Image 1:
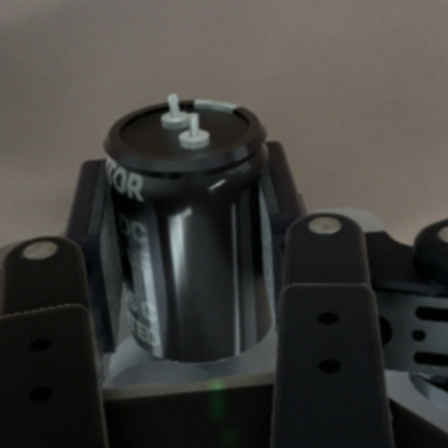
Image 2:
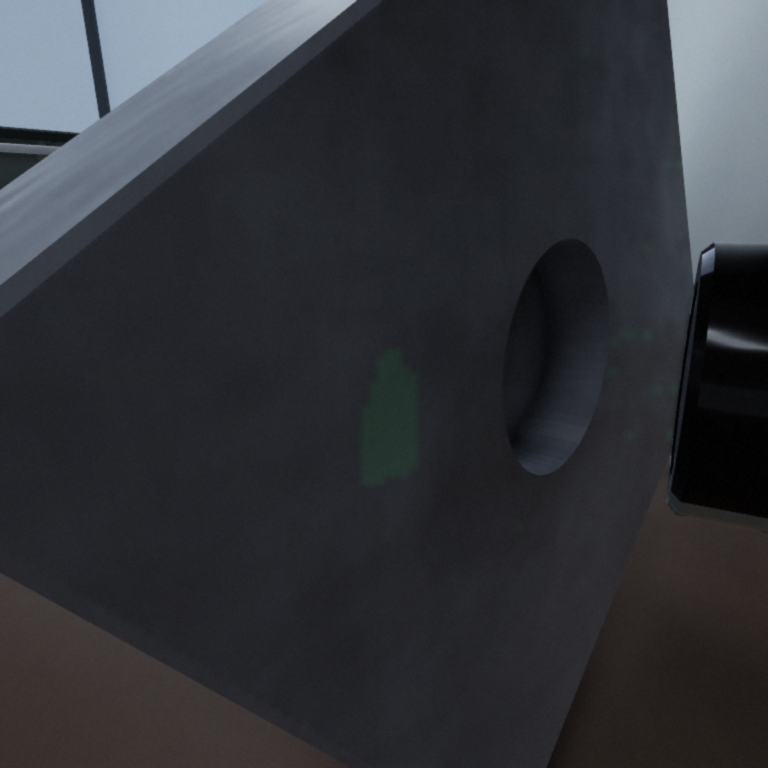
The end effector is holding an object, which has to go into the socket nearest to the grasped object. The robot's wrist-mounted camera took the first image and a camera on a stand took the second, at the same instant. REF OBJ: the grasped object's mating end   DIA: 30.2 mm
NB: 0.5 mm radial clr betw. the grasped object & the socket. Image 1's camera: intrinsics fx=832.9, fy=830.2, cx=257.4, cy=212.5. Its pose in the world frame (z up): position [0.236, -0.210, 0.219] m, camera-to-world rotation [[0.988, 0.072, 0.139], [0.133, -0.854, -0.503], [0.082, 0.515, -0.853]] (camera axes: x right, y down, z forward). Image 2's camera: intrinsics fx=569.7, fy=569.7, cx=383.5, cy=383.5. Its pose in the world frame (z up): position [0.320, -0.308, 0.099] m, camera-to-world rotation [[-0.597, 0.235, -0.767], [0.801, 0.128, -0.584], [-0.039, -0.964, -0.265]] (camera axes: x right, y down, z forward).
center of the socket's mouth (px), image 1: (181, 373)
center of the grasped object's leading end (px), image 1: (202, 320)
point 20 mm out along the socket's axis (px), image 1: (198, 301)
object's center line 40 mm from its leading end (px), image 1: (187, 147)
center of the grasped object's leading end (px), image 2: (683, 379)
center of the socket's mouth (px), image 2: (563, 359)
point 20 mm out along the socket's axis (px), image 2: (736, 381)
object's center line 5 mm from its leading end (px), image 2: (734, 384)
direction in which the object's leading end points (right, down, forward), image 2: [-0.89, -0.12, 0.44]
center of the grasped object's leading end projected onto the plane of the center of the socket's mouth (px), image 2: (557, 362)
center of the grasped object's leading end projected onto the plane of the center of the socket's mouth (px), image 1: (189, 374)
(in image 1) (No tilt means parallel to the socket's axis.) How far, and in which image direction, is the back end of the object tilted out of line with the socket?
15.0° to the left
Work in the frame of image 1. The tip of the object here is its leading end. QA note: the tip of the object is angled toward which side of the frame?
Right
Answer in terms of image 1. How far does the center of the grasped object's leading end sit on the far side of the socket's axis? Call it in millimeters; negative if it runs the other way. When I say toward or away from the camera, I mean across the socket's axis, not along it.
0.4
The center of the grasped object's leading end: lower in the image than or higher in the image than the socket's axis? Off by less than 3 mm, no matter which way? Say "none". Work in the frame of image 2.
none
